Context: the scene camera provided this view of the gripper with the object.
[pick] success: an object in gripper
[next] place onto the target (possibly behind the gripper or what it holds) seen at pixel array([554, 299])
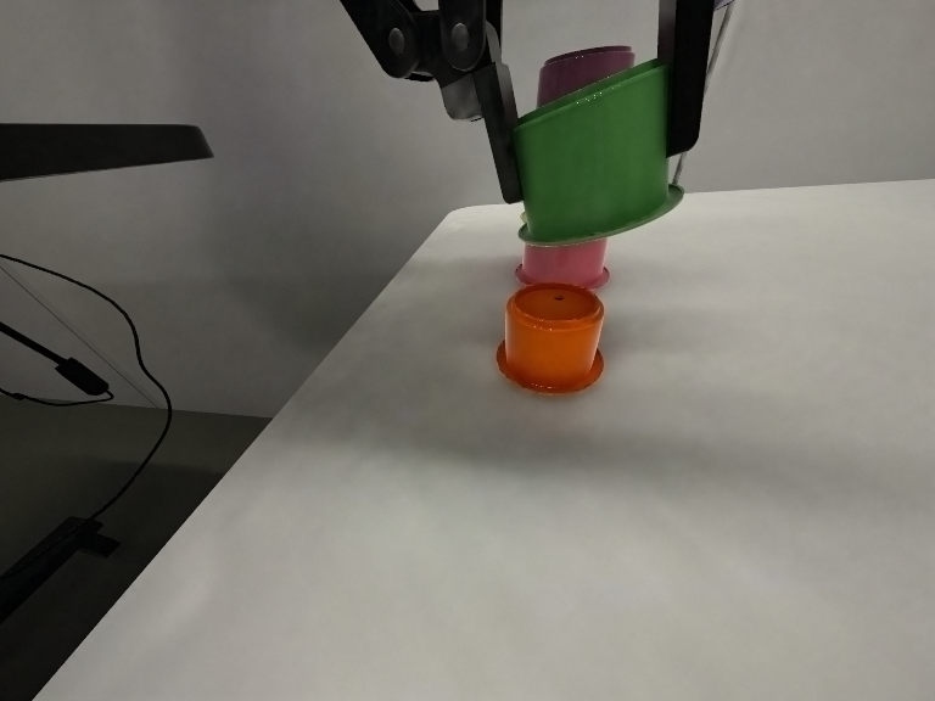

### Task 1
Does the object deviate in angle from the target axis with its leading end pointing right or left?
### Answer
Right

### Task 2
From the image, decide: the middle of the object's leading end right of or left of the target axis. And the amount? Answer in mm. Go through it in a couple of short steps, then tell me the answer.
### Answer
Leading end at (591, 217), target at (554, 299)
Gap along the axis ≈ 31.2 mm
Pushed straight on, it lands at (578, 293)
Its miss has a component of 23.5 px right
Scale that way ≈ 2.42 px/mm
Offset = 23.5 / 2.42 = 9.7 mm
Answer: 9.7 mm right

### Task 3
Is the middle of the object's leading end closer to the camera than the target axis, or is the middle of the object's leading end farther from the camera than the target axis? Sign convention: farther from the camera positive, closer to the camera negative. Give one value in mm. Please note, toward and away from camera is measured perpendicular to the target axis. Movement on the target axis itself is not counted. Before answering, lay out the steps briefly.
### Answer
Leading end at (591, 217), target at (554, 299)
Gap along the axis ≈ 31.2 mm
Pushed straight on, it lands at (578, 293)
Its miss has a component of 8.1 px farther from the camera
Scale that way ≈ 1.06 px/mm
Offset = 8.1 / 1.06 = 7.6 mm
Answer: +7.6
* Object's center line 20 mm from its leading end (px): (586, 155)
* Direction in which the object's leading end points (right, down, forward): [0.32, 0.78, 0.54]
